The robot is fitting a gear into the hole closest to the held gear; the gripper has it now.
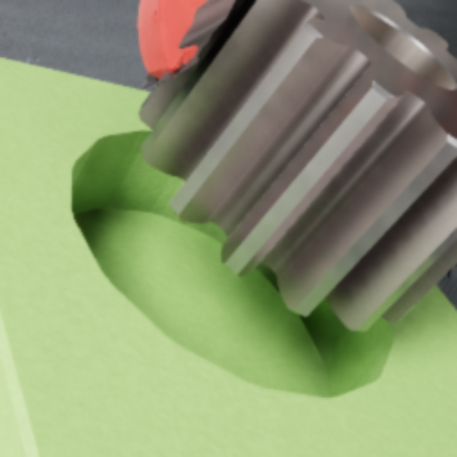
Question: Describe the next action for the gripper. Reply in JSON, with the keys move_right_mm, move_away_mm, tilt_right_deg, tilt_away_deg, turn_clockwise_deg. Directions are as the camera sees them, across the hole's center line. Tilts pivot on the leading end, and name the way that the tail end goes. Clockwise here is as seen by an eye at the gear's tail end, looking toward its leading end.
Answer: {"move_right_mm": -0.8, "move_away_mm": -2.3, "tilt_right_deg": -5, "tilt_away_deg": 1, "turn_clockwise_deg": 0}

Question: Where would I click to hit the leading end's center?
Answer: [277, 196]

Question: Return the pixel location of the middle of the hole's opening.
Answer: [238, 243]

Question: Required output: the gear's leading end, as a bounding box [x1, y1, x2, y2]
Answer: [137, 88, 407, 331]

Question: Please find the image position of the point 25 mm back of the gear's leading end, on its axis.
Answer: [400, 49]

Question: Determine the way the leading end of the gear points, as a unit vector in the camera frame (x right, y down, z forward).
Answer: [-0.56, 0.74, 0.37]

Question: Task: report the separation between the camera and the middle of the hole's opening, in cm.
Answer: 10.3 cm

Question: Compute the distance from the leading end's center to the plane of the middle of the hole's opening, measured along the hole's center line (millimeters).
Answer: 8 mm

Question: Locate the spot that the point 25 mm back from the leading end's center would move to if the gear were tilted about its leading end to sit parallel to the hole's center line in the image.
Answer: [384, 37]

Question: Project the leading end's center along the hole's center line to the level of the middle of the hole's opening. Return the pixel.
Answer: [248, 239]
